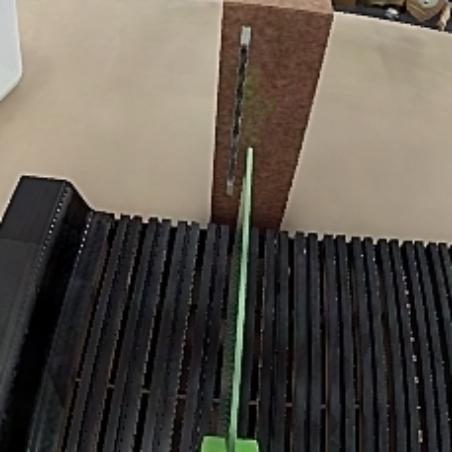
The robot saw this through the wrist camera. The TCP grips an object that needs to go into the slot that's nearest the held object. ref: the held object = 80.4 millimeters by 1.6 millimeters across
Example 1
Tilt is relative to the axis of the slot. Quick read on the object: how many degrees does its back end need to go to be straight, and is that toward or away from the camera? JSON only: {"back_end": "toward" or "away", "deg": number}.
{"back_end": "away", "deg": 3}
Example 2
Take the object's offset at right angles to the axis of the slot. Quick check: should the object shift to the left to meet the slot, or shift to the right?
It should shift to the left.
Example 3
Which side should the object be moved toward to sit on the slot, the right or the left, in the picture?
left
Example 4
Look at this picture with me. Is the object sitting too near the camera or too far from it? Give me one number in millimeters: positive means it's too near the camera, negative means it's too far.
-22.2 mm
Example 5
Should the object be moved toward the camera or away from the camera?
toward the camera
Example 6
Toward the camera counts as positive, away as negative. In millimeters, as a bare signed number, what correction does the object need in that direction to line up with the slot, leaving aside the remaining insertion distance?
22.2
